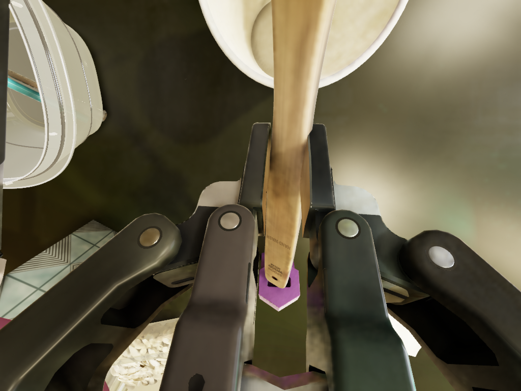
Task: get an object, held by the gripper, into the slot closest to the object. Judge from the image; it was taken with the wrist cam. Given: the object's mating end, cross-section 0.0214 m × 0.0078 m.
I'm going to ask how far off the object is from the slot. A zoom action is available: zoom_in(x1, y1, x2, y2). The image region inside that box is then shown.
zoom_in(220, 220, 320, 320)
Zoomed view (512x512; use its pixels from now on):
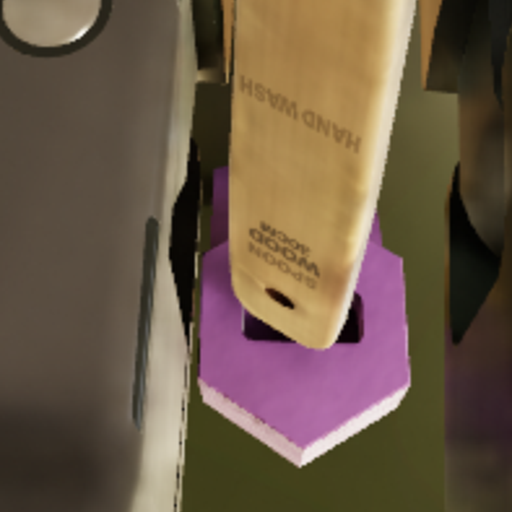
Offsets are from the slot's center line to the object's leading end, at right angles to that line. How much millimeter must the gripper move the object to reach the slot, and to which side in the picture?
3.0 mm to the right
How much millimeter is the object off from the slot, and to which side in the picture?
3.0 mm to the left
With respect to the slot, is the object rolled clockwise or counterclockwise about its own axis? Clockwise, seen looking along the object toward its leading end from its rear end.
clockwise
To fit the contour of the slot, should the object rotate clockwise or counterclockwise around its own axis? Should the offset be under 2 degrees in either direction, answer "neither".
counterclockwise
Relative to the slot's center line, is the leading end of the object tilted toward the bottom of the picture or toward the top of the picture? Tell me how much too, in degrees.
down, 4 degrees
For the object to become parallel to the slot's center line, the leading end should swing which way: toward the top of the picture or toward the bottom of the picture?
up
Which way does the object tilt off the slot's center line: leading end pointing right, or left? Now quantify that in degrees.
left, 1 degree
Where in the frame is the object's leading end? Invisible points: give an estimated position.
[287, 315]
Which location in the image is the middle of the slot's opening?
[302, 316]
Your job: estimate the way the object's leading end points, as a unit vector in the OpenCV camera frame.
[0.03, 0.62, 0.78]
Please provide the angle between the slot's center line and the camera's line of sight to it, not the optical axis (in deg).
13 degrees
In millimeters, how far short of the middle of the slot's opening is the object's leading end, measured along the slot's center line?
Hard to tell when looking along the axis: probably 0 to 13 mm. A look from the side would help.
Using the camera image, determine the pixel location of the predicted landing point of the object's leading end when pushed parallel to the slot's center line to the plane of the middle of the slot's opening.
[287, 316]
